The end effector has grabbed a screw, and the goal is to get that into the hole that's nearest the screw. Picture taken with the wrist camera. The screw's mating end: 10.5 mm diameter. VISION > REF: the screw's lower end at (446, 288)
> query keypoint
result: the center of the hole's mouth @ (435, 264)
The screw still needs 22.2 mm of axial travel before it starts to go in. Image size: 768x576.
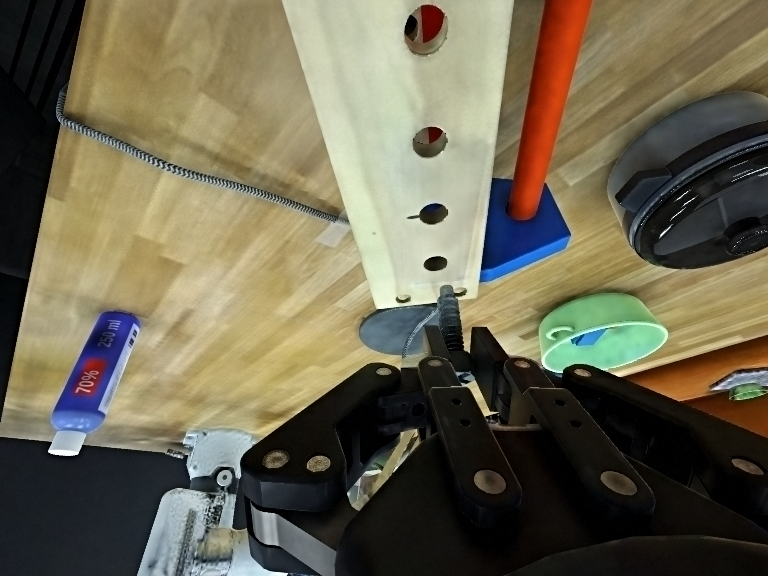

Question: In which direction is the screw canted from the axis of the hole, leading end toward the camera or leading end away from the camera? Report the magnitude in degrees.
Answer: Away, 1°
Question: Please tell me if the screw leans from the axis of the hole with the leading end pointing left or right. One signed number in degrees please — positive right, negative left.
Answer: 3
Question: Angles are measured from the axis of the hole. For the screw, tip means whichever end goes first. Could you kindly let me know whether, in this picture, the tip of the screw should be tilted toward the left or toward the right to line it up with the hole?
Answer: The tip should be tilted toward the left.
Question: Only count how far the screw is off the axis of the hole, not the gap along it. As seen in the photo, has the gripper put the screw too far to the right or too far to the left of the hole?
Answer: It has put it too far to the right.
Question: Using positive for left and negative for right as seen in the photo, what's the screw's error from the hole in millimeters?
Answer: -3.6 mm
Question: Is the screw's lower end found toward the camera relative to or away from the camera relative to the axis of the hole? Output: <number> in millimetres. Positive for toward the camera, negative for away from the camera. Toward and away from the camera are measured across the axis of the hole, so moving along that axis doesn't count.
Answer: 5.9
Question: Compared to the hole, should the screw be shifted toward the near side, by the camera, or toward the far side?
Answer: Toward the far side, 5.9 mm.
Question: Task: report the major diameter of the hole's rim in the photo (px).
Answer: 24 px
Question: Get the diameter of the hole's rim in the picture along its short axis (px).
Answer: 15 px
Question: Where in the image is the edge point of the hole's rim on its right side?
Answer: (447, 262)
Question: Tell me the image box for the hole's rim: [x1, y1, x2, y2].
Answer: [423, 256, 447, 271]
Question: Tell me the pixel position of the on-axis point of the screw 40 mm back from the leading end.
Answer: (453, 356)
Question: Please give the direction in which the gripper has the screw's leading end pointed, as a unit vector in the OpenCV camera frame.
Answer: [0.01, -0.81, 0.58]
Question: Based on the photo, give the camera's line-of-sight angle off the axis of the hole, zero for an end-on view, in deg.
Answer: 52°
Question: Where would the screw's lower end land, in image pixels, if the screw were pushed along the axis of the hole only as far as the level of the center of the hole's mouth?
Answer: (440, 256)
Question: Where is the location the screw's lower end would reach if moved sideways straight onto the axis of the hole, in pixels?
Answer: (440, 295)
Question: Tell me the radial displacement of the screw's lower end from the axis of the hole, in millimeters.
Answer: 6.9 mm
